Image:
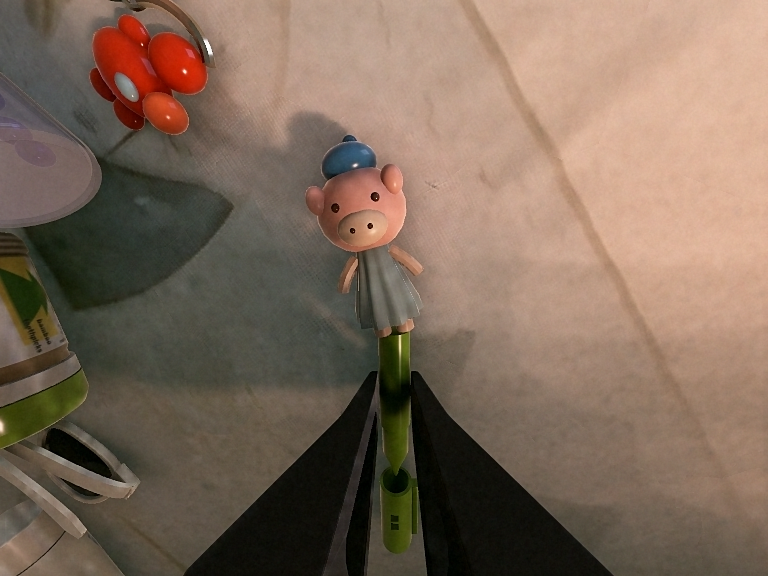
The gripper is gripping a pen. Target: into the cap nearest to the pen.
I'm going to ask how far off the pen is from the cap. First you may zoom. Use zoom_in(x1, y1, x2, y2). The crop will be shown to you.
zoom_in(340, 410, 440, 510)
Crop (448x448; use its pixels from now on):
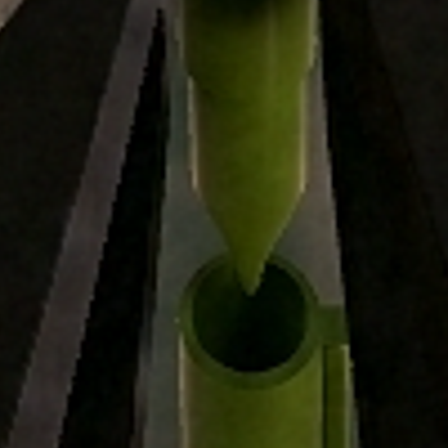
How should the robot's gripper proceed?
It's lined up and straight, so guide it straight in.
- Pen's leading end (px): [250, 286]
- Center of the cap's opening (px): [249, 312]
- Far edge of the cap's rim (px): [248, 257]
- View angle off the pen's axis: 39°
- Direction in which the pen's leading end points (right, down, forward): [0.02, 0.97, 0.23]
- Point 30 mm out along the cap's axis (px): [246, 76]
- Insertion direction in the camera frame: [0.02, 0.97, 0.23]
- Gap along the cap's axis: 1 mm
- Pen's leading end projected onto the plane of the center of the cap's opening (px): [250, 293]
